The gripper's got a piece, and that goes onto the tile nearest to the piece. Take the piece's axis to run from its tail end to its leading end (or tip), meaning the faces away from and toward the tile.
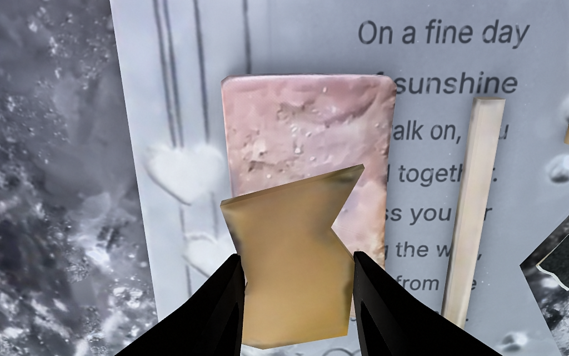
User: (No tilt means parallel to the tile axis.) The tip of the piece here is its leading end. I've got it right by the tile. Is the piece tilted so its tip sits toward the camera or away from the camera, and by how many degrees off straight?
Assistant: Tip toward the camera, 6.8°

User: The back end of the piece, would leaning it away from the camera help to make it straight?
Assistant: No

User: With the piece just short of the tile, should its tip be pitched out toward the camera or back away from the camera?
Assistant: Back away from the camera

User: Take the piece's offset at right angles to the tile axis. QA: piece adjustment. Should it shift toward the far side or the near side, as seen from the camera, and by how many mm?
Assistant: Far side, 1 mm

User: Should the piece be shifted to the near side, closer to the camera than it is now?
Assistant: No

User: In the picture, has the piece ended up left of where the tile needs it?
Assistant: Yes

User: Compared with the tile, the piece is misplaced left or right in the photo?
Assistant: Left

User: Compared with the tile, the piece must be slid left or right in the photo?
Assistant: Right
